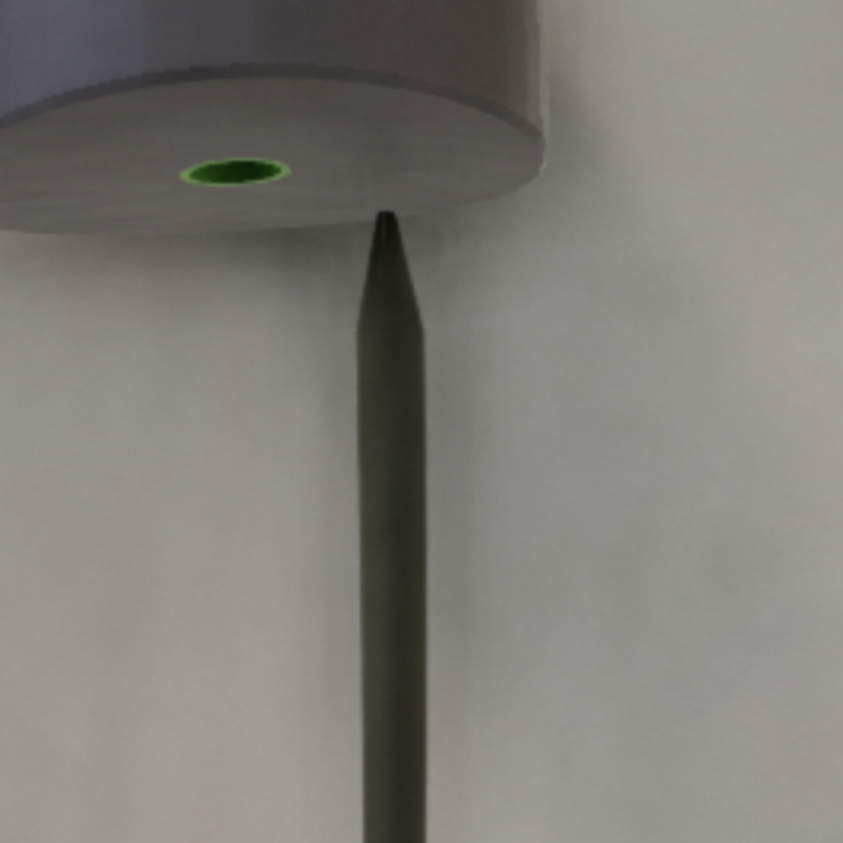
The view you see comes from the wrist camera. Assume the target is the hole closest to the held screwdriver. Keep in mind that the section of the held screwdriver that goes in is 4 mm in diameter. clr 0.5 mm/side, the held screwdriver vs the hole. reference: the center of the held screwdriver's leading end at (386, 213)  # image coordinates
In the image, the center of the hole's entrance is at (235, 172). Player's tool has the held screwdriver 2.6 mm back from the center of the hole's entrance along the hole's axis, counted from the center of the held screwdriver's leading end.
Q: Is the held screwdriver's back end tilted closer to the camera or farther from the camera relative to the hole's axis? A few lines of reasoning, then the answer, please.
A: If it were straight, the held screwdriver would be seen about 76° from end-on
It's seen about 71° from end-on
Its back end leans 76 - 71 = 5° closer to the camera, so its leading end points farther from the camera
Final answer: closer
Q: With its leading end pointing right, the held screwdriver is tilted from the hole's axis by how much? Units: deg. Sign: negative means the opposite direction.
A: 0
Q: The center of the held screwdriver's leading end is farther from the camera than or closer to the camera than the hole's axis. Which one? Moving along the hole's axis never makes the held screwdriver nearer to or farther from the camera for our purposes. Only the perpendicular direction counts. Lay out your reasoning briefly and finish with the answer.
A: Leading end at (386, 213), hole at (235, 172)
Gap along the axis ≈ 2.6 mm
Pushed straight in, it lands at (385, 174)
Its miss has a component of 6.0 px farther from the camera
Scale that way ≈ 4.3 px/mm
Offset = 6.0 / 4.3 = 1.4 mm
Final answer: farther
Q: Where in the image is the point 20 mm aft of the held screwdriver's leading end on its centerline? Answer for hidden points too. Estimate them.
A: (392, 529)
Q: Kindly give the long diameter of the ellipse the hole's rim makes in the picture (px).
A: 91
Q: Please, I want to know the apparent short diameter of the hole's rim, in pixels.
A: 21
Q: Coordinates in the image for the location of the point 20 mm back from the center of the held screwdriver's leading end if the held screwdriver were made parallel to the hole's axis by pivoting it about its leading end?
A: (392, 529)
